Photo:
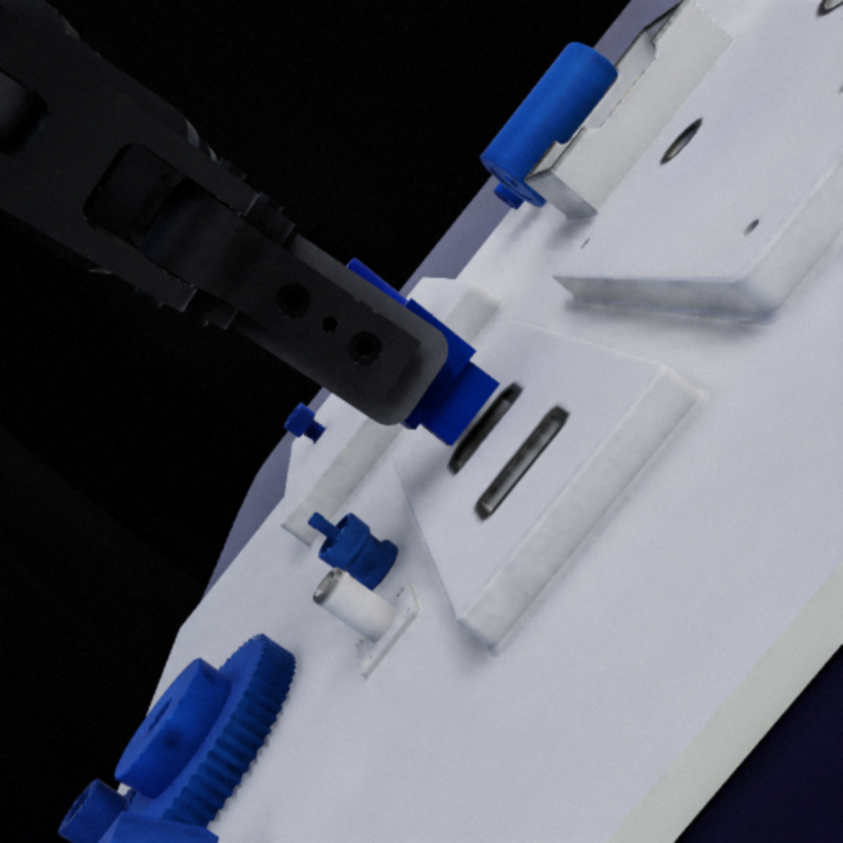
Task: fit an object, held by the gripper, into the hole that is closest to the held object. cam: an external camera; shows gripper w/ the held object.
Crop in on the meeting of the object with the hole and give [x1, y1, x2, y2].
[380, 350, 530, 500]
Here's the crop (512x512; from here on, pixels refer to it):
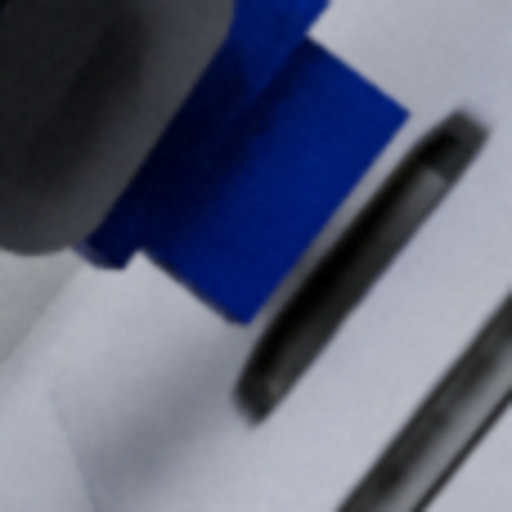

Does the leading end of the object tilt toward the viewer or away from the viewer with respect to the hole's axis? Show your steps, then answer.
Leading end at (317, 221)
10 mm back along its center line: (193, 121)
If it were straight, that would be at (193, 123)
The difference has a component of 2.0 px away from the viewer
At about 2.83 px/mm, that's 2.0 / 2.83 = 0.7 mm
Its back end leans asin(0.7 / 10) = 4° that way, so its leading end points toward the viewer
Answer: toward

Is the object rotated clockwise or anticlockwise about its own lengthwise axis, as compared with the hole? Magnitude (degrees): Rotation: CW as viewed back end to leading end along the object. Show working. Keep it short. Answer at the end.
Across its leading end, its midline runs from (236, 326) to (397, 117)
Matched to the hole, that would run from (233, 325) to (401, 117)
So it's rolled about 9° anticlockwise
Answer: 9 degrees anticlockwise

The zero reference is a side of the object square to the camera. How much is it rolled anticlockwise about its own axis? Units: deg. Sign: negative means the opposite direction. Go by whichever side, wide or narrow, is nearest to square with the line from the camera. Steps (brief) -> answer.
Across its leading end, its midline runs from (236, 326) to (397, 117)
Square to the camera, that would run from (234, 325) to (401, 117)
So it's rolled about 8° anticlockwise
Answer: 8
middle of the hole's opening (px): (355, 261)
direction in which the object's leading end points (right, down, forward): [0.78, 0.62, 0.11]
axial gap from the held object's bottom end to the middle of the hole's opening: 3.7 mm
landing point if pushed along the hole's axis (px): (362, 256)
